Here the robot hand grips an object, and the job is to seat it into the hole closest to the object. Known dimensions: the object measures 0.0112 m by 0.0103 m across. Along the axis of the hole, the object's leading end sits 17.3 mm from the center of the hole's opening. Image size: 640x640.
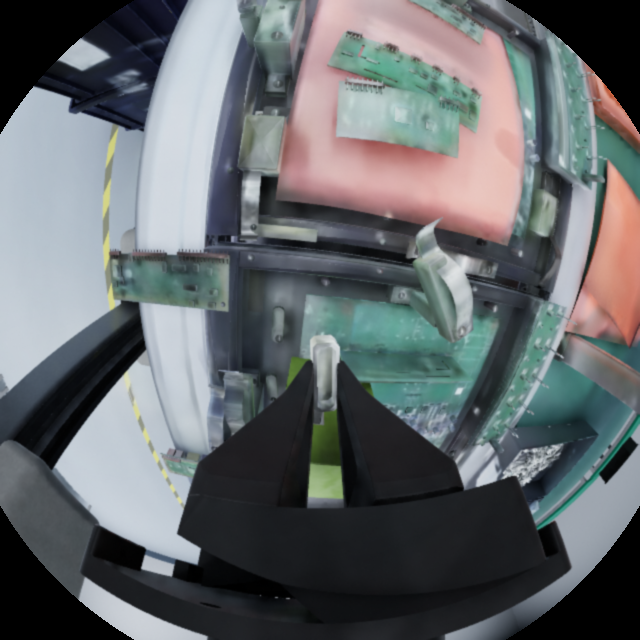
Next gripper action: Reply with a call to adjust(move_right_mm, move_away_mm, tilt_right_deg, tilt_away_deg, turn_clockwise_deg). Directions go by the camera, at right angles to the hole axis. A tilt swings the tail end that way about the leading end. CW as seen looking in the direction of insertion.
adjust(-5.6, 8.7, 8, -4, 9)
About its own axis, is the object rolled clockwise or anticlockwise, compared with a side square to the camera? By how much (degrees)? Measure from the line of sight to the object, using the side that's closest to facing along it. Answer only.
9.7 degrees anticlockwise
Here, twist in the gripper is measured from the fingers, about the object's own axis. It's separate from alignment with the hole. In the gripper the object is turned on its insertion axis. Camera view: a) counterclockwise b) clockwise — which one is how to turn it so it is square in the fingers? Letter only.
b
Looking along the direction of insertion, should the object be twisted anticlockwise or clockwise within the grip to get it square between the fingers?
clockwise
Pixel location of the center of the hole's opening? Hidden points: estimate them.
(311, 416)
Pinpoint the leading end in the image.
(324, 405)
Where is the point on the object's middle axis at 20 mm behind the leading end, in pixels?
(324, 370)
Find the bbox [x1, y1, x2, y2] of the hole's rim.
[300, 407, 322, 424]
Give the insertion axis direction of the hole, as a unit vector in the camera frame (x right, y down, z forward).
[-0.13, 0.91, 0.39]
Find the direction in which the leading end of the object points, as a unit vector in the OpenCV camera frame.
[0.01, 0.95, 0.32]
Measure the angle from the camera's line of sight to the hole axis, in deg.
45.7
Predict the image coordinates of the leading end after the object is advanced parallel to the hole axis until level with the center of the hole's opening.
(319, 428)
